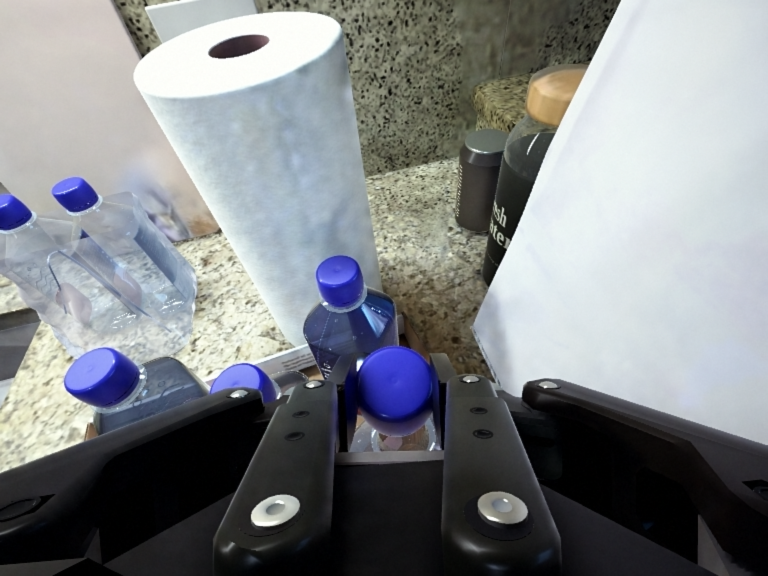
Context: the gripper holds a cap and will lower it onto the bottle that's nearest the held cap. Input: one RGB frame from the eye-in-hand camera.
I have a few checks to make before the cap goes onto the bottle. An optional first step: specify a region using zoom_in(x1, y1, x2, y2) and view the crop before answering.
zoom_in(330, 330, 480, 480)
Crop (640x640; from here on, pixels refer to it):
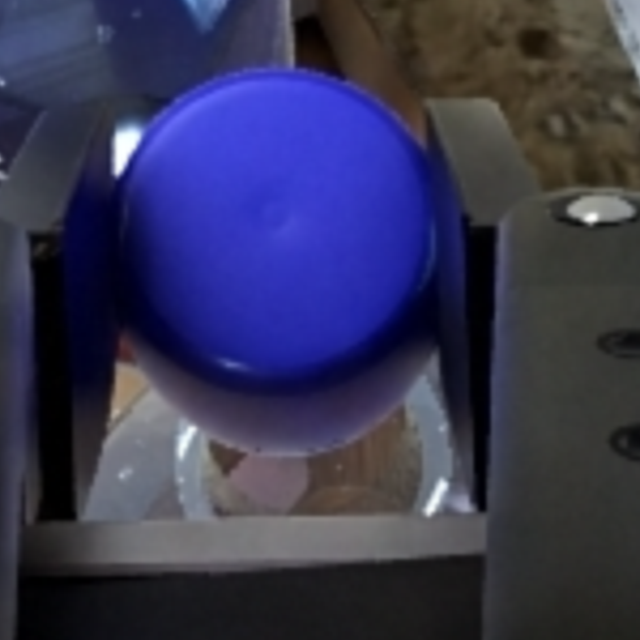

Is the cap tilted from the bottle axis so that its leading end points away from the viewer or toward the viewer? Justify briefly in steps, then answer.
Leading end at (283, 299)
20 mm back along its center line: (275, 222)
If it were straight, that would be at (267, 208)
The difference has a component of 14.8 px toward the viewer
At about 11.01 px/mm, that's 14.8 / 11.01 = 1.3 mm
Its top leans asin(1.3 / 20) = 4° that way, so its leading end points away from the viewer
So: Away

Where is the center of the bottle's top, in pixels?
(302, 402)

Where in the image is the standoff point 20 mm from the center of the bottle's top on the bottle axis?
(291, 336)

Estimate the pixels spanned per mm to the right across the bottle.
9.0

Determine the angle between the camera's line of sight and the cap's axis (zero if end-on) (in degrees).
18

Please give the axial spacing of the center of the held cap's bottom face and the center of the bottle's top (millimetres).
30.0

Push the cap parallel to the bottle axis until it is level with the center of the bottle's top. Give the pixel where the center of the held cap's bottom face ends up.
(301, 403)

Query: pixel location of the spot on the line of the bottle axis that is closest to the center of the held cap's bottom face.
(284, 298)

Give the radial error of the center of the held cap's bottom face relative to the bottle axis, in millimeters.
0.1
